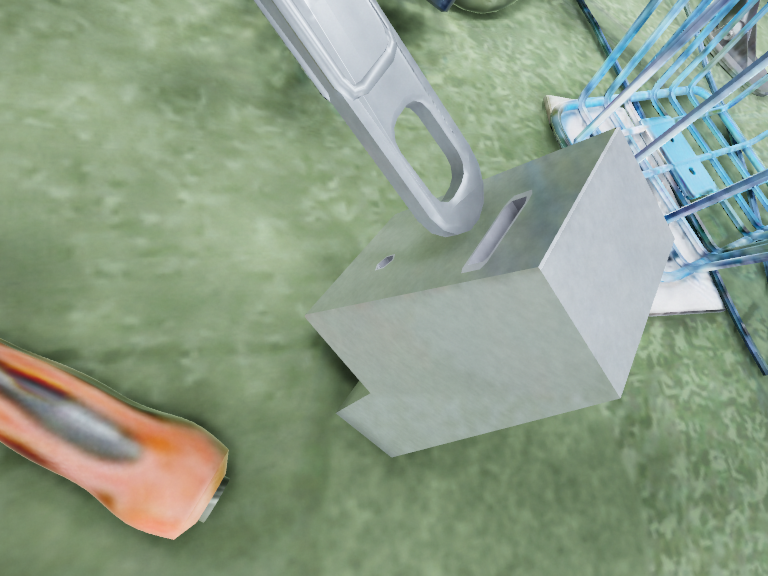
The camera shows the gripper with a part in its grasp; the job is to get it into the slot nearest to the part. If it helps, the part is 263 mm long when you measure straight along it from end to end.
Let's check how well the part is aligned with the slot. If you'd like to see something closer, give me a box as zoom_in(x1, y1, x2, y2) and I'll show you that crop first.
zoom_in(160, 0, 550, 390)
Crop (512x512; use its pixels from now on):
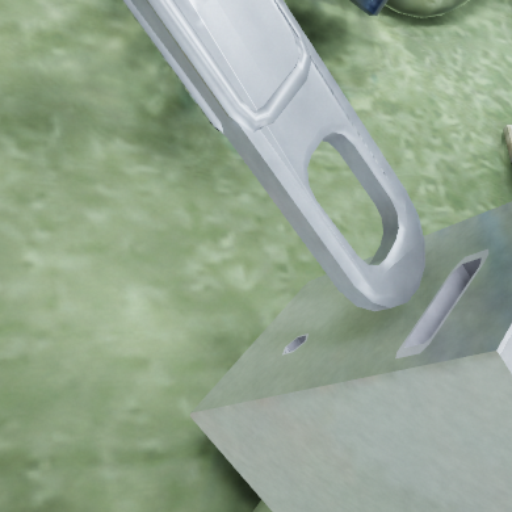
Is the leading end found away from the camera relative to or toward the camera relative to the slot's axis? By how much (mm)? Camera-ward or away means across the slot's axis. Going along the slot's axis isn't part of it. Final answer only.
Away, 2 mm
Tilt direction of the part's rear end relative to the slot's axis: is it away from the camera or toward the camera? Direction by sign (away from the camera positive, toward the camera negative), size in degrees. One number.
-8
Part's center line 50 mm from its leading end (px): [235, 36]
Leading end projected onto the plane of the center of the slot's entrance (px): [422, 309]
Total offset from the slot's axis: 5 mm
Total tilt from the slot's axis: 8 degrees
